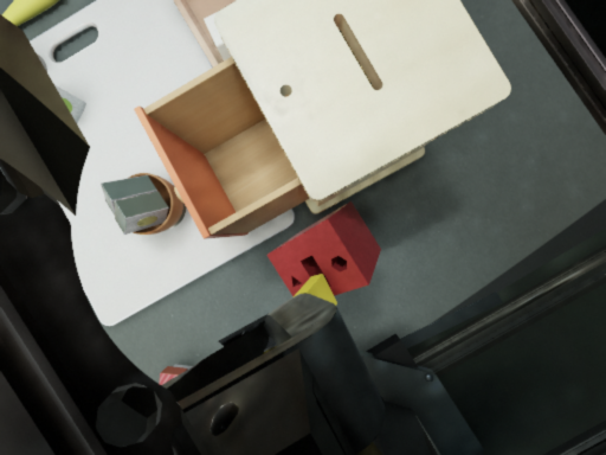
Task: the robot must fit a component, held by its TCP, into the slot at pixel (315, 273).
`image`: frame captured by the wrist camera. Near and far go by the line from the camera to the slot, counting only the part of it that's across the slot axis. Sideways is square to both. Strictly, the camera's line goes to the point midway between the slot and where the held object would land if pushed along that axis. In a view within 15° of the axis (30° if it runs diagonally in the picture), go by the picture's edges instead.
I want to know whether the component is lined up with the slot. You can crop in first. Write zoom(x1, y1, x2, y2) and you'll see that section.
zoom(270, 220, 390, 340)
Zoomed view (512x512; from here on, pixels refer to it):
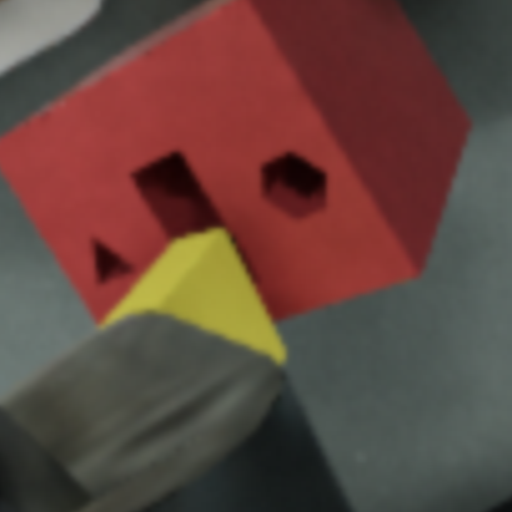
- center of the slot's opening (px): [194, 228]
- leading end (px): [233, 293]
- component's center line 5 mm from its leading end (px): [221, 310]
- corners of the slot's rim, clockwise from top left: [128, 174], [178, 149], [262, 284], [208, 303]
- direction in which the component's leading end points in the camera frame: [0.48, -0.30, 0.82]
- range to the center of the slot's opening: 15.6 cm
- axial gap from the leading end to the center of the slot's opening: 4 mm
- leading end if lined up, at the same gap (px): [185, 238]

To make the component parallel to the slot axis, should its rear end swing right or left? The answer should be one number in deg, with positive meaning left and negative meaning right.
-1

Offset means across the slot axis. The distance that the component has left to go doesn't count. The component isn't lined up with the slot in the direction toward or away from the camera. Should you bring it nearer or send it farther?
Nearer

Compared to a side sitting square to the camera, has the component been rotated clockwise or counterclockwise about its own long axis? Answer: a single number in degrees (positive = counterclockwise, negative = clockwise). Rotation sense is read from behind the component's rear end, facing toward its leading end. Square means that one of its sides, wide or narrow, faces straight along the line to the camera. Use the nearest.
-34
